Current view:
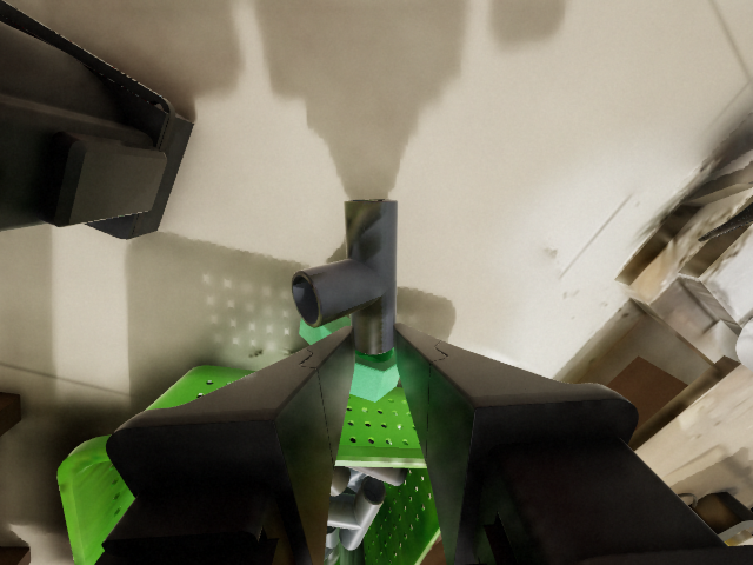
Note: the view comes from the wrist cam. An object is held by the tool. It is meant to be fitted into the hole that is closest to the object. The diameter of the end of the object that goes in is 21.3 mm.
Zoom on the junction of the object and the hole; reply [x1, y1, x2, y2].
[240, 140, 550, 450]
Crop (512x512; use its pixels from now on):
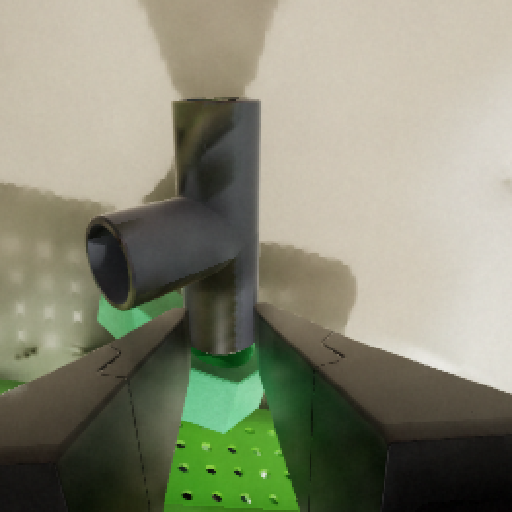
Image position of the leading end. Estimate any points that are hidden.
(221, 333)
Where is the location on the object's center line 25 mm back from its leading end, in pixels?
(219, 254)
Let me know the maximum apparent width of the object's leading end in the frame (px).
73 px
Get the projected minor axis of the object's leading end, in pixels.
42 px
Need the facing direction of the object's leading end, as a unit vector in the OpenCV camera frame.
[0.02, 0.94, 0.35]
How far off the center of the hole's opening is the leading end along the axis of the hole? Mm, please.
10.8 mm
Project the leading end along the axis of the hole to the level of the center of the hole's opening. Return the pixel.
(213, 363)
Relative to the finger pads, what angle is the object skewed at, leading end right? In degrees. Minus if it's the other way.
-2
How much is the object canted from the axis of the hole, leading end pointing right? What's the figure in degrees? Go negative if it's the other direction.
14
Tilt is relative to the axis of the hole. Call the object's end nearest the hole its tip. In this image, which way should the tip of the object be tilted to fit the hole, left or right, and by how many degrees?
Left, 14 degrees
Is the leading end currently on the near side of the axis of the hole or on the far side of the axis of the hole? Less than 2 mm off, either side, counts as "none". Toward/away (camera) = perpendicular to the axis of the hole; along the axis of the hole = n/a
near side
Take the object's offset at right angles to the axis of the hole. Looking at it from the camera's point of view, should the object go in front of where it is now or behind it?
behind
